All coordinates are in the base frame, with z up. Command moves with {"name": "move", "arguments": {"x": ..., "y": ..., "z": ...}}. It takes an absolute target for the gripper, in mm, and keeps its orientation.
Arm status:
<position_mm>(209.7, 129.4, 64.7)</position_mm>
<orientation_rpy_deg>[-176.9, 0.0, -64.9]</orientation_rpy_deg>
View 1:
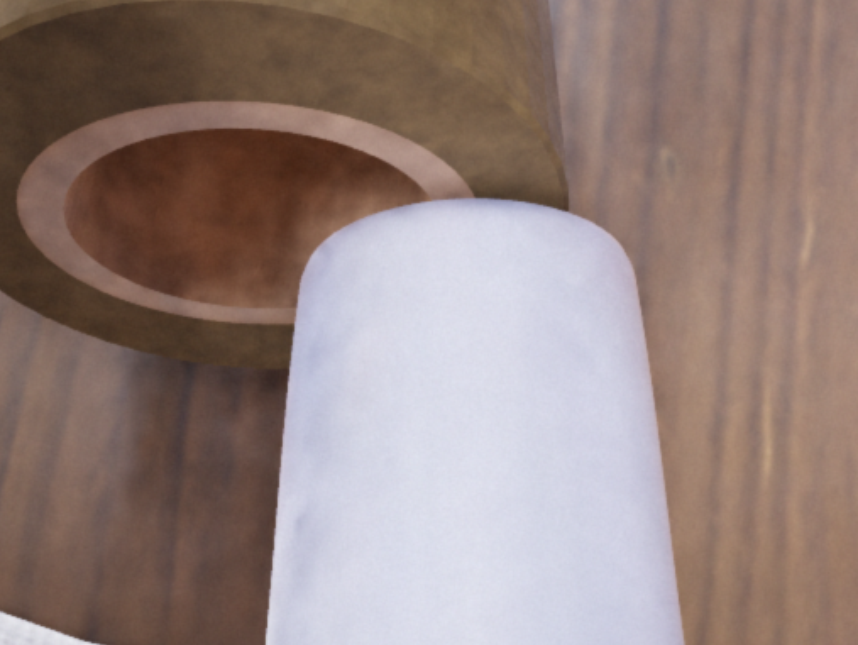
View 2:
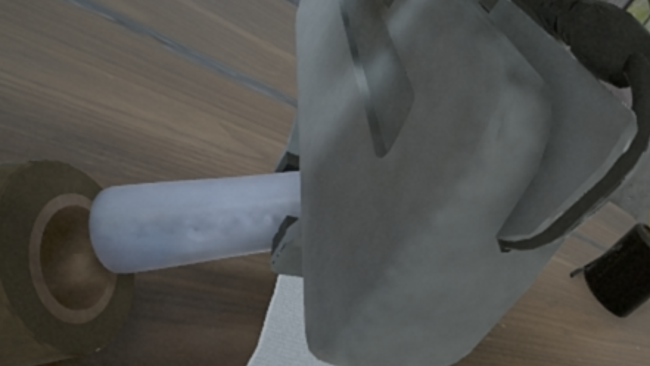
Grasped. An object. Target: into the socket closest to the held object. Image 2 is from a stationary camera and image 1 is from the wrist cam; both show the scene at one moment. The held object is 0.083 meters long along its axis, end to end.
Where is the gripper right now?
(209.7, 129.4, 64.7)
